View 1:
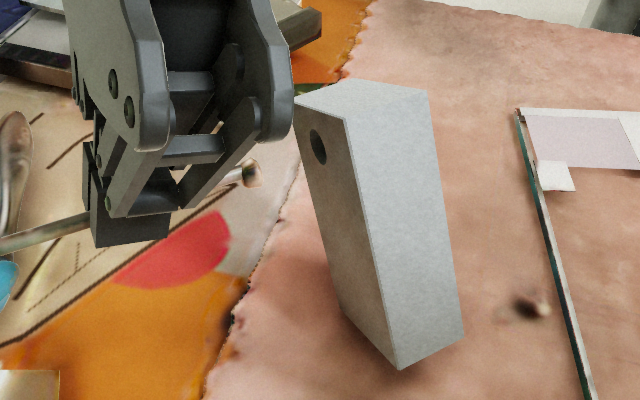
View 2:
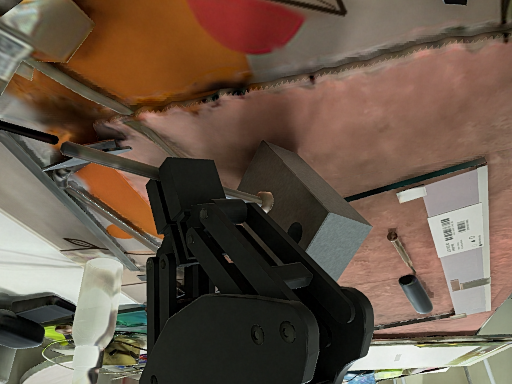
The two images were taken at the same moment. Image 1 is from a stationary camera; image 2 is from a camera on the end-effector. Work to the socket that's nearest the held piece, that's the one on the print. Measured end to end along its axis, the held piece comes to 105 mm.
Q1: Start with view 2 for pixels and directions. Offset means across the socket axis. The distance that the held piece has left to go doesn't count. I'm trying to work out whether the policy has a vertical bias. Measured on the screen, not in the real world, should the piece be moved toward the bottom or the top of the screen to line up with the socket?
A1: Bottom
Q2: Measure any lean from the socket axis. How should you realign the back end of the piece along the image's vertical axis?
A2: Tilt it up
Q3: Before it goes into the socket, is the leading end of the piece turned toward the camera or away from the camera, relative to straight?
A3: away
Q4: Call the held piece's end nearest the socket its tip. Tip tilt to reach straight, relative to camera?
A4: 1.8° toward the camera.
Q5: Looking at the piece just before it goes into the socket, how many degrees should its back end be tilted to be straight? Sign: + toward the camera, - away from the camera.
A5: -1.8°
